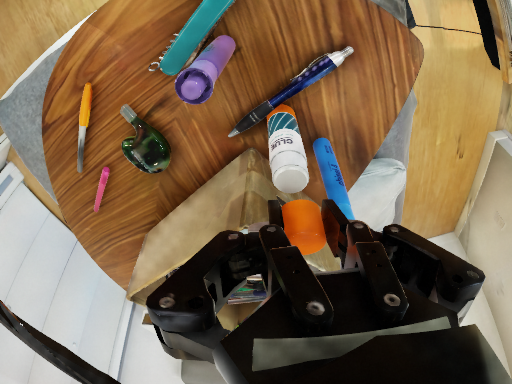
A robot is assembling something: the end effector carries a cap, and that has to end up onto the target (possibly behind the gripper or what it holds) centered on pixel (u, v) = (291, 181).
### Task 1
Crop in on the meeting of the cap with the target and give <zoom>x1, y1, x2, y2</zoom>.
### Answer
<zoom>220, 150, 360, 290</zoom>
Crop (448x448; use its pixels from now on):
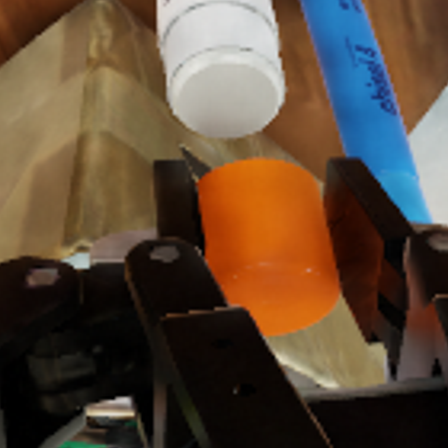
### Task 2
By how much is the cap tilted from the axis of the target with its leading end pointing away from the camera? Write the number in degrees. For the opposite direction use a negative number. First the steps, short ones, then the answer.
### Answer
Leading end at (252, 200)
20 mm back along its center line: (264, 283)
If it were straight, that would be at (262, 276)
The difference has a component of 7.3 px further from the camera
At about 3.18 px/mm, that's 7.3 / 3.18 = 2.3 mm
Its back end leans asin(2.3 / 20) = 7° that way, so its leading end points nearer to the camera
Final answer: -7
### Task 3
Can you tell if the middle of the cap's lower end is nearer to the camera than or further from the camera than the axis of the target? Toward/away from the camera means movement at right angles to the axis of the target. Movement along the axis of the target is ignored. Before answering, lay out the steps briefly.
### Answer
Leading end at (252, 200), target at (228, 102)
Gap along the axis ≈ 14.5 mm
Pushed straight on, it lands at (246, 151)
Its miss has a component of 51.4 px further from the camera
Scale that way ≈ 3.51 px/mm
Offset = 51.4 / 3.51 = 14.6 mm
Final answer: further
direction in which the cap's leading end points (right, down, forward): [-0.01, -0.75, 0.66]
